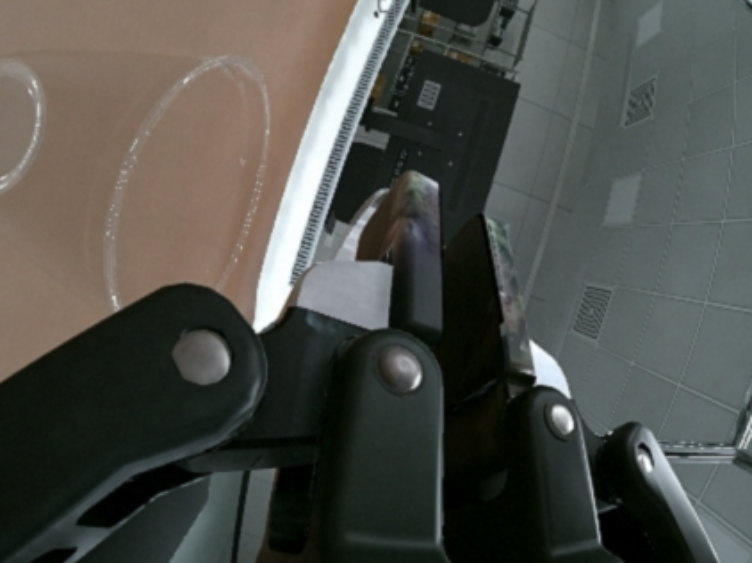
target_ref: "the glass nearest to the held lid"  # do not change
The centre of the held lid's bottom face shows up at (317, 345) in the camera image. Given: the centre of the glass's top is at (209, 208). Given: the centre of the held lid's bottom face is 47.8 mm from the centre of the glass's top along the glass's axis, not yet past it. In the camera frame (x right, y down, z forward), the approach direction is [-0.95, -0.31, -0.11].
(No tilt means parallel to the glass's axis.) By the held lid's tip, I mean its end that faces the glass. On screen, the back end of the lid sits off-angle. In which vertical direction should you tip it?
Up
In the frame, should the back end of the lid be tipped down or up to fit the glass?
up
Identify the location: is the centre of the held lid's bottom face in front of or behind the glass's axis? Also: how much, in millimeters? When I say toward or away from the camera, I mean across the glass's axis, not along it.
In front, 1.1 mm
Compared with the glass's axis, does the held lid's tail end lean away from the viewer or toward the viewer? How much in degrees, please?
Away, 14 degrees
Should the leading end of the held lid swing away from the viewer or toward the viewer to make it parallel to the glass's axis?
Away
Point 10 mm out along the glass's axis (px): (235, 217)
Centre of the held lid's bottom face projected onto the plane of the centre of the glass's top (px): (179, 293)
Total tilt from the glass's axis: 14 degrees
